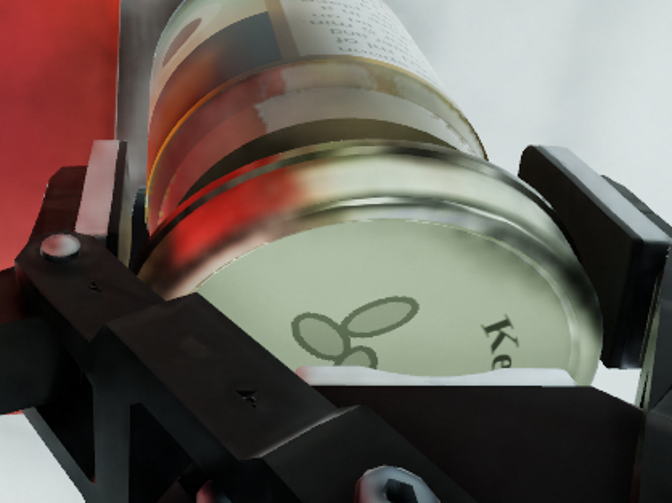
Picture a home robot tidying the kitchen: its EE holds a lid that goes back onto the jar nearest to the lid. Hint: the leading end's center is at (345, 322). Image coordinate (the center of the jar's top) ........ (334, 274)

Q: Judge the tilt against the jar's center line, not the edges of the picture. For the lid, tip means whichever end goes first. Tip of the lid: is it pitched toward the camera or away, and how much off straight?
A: Toward, 6.3°

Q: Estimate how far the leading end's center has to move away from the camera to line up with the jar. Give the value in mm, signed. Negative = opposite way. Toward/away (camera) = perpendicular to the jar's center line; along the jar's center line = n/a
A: 6.3

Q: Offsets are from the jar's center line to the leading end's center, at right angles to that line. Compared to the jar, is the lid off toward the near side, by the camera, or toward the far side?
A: Toward the near side, 6.3 mm.
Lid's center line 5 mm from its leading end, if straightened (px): (352, 344)
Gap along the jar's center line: 19.5 mm
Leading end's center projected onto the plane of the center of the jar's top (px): (325, 249)
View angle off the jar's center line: 40.1 deg
